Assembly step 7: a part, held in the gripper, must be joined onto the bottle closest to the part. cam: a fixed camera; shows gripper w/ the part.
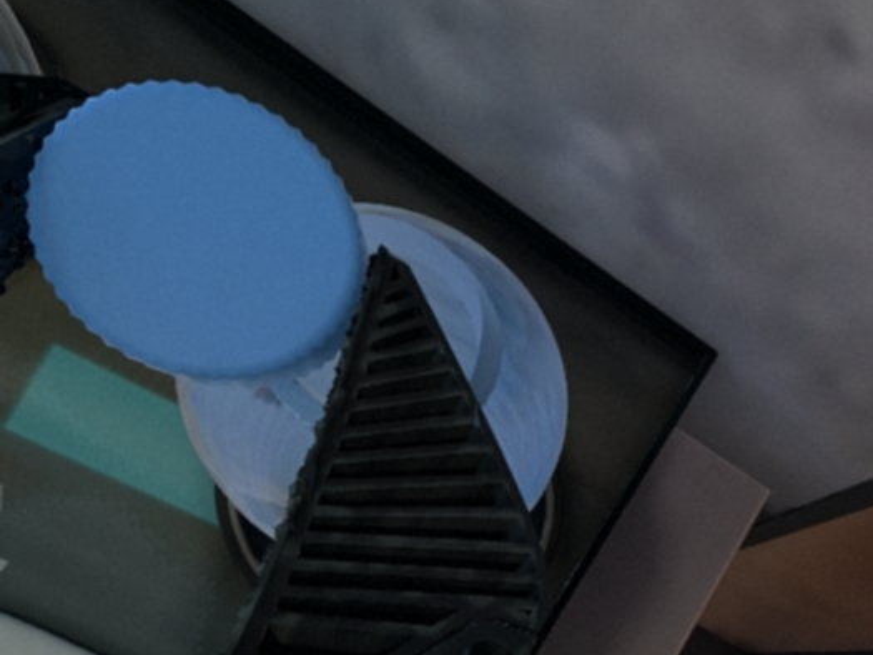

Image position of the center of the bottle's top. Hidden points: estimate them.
(379, 310)
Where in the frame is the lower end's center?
(227, 258)
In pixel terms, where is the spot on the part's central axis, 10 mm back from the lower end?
(209, 240)
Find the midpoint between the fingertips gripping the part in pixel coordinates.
(261, 198)
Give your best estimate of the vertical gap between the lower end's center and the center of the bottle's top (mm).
6
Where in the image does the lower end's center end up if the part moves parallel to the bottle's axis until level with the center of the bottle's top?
(236, 277)
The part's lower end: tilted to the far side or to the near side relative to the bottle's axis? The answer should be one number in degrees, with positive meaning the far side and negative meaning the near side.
10
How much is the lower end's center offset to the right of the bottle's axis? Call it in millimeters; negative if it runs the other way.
-15
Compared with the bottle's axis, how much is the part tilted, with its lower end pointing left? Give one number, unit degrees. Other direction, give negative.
-4
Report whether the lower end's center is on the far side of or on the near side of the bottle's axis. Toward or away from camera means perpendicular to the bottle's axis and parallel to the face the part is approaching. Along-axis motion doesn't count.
Far side
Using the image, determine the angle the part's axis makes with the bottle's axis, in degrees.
10
